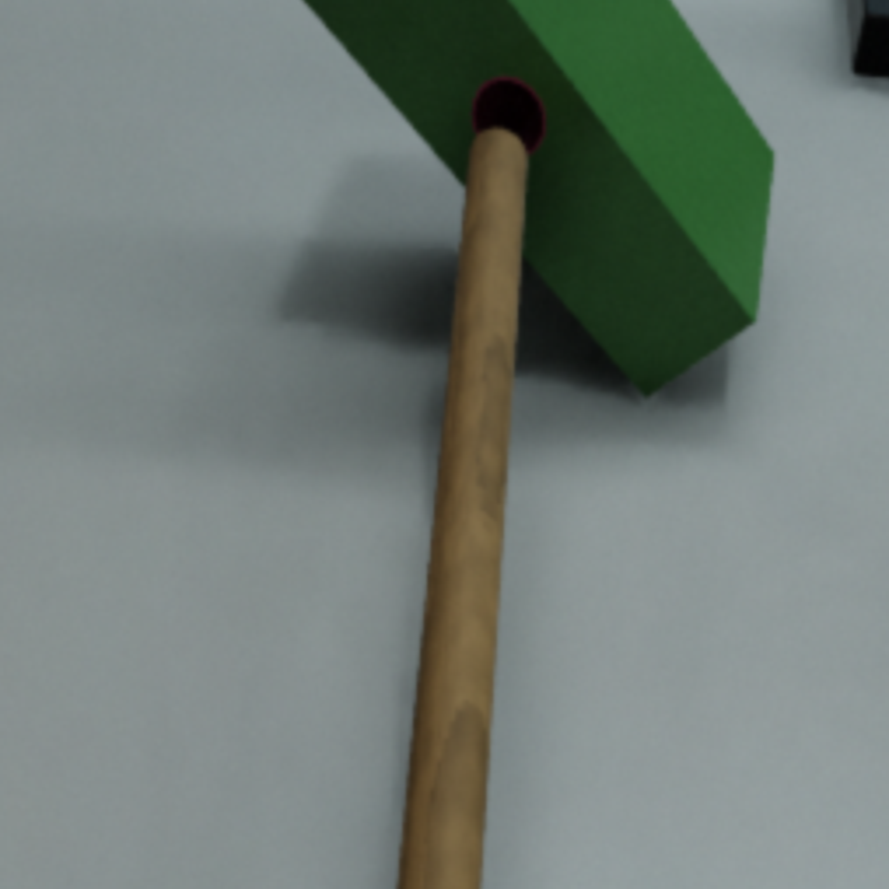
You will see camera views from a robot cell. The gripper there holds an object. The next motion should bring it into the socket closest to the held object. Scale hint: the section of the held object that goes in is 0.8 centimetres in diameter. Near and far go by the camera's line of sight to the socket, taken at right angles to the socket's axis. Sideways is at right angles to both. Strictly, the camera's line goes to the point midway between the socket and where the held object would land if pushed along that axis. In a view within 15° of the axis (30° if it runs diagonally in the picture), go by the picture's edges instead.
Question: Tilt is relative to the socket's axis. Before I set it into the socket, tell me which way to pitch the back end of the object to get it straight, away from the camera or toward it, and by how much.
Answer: Toward the camera by 3°

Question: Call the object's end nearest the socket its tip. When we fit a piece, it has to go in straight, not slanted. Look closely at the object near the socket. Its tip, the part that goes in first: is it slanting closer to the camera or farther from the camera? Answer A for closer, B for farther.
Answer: A

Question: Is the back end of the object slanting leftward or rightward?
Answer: It slants rightward.

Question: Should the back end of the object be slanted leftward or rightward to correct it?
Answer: It should be slanted leftward.

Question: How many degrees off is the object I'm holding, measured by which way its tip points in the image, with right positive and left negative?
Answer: -8°

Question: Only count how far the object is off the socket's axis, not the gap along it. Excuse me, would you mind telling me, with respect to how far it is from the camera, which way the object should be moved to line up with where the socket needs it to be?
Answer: Nearer the camera
